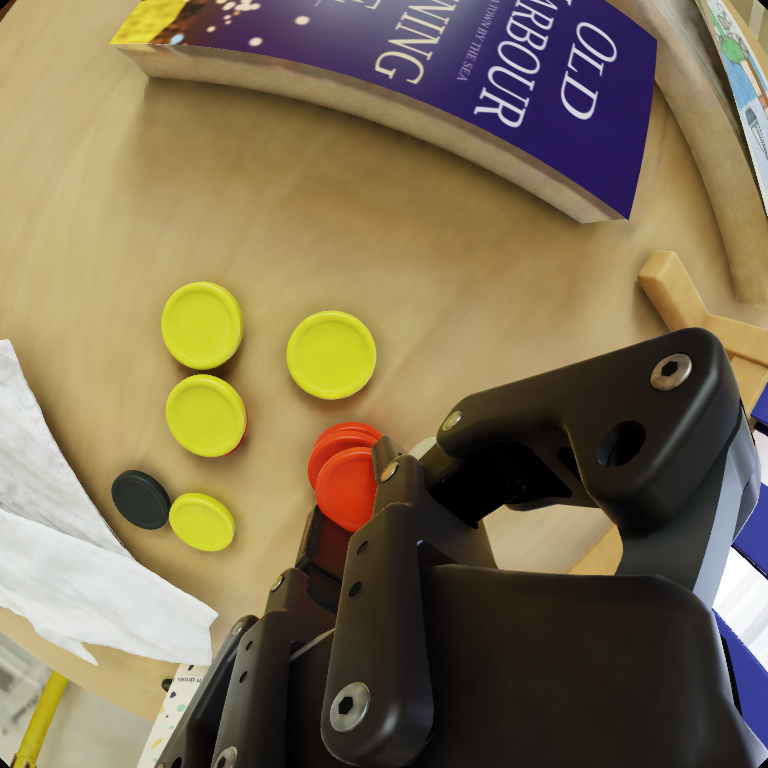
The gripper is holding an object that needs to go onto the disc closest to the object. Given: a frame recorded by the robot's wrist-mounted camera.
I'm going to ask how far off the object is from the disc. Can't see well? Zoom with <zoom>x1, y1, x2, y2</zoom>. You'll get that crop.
<zoom>260, 380, 470, 590</zoom>
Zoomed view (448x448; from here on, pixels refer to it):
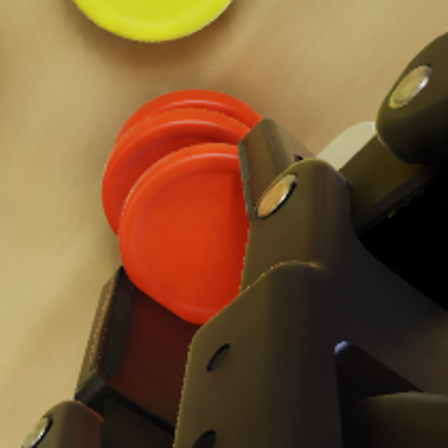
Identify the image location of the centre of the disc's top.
x=190, y=200
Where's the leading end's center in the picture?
x=215, y=231
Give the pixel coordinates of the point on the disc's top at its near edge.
x=184, y=119
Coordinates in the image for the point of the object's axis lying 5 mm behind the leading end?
x=216, y=243
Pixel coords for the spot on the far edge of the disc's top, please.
x=196, y=271
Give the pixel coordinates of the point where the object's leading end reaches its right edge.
x=309, y=224
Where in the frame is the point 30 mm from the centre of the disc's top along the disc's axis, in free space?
x=196, y=308
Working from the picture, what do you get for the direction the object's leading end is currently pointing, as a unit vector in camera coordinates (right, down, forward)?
[-0.08, -0.12, 0.99]
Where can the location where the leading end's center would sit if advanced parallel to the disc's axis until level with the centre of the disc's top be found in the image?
x=212, y=204
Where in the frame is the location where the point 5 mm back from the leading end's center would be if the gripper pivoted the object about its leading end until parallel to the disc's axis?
x=217, y=248
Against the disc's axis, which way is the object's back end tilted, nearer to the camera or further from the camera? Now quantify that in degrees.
11° nearer
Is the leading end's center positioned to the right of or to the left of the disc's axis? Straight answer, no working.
Right
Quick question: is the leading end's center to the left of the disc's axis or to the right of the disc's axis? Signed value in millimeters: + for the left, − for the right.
-3.9
